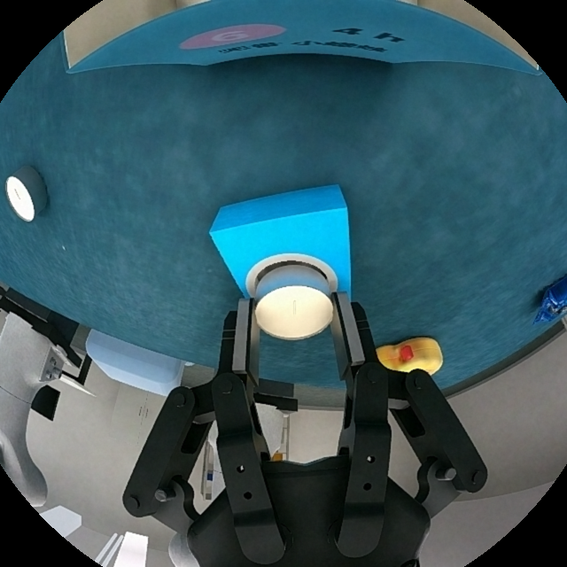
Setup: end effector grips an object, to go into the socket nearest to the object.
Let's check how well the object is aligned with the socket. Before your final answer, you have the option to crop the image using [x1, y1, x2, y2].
[210, 230, 340, 360]
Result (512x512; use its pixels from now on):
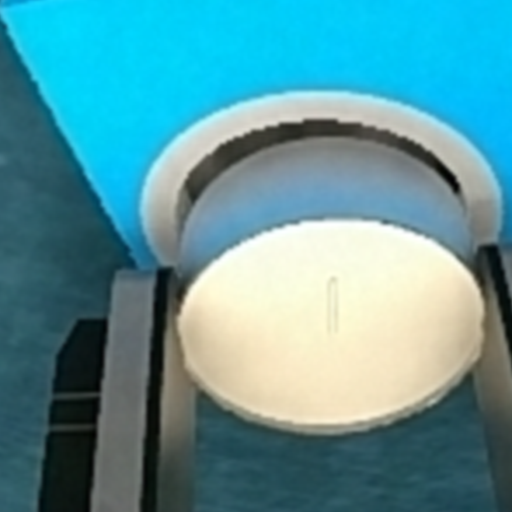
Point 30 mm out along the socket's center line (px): [318, 429]
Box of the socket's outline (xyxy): [174, 121, 469, 311]
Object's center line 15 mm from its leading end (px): [332, 338]
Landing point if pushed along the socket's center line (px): [325, 229]
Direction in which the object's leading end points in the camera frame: [-0.02, -0.63, 0.77]
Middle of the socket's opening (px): [321, 228]
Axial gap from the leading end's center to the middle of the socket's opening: 4 mm
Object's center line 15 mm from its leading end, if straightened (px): [324, 351]
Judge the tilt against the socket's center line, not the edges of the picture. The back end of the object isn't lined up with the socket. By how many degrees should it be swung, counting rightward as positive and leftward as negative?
-3°
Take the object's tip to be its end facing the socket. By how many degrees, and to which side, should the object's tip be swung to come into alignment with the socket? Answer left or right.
3 degrees, right
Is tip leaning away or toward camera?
away
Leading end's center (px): [325, 254]
